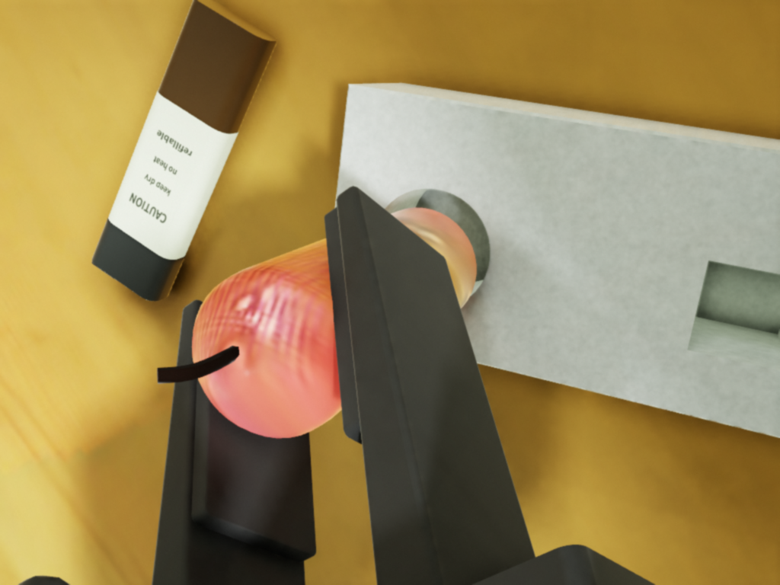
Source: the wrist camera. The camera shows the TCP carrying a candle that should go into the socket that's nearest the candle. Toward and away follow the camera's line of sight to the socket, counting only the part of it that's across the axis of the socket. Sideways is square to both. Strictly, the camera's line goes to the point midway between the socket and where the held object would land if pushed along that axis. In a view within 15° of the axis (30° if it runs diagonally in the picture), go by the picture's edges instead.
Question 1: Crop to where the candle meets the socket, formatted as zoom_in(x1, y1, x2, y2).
zoom_in(190, 100, 610, 520)
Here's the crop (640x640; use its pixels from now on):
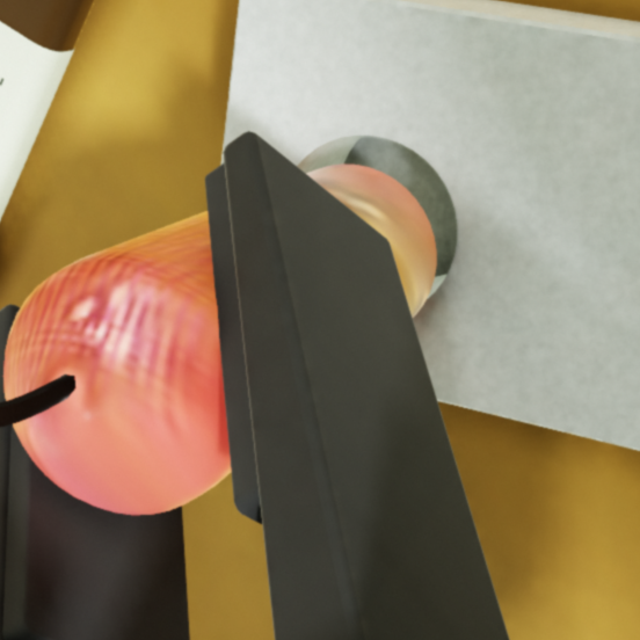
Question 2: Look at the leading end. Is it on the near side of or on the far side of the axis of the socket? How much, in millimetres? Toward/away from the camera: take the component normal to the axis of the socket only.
3.6 mm to the far side
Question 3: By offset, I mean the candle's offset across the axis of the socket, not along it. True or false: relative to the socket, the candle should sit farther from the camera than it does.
False
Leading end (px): [351, 252]
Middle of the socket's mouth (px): [365, 228]
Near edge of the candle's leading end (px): [424, 207]
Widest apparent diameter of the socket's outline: 187 px
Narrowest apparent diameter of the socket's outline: 175 px
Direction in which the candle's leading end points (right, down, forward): [0.36, -0.21, 0.91]
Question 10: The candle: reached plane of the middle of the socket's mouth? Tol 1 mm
Yes
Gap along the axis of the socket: 0.4 mm
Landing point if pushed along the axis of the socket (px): [352, 251]
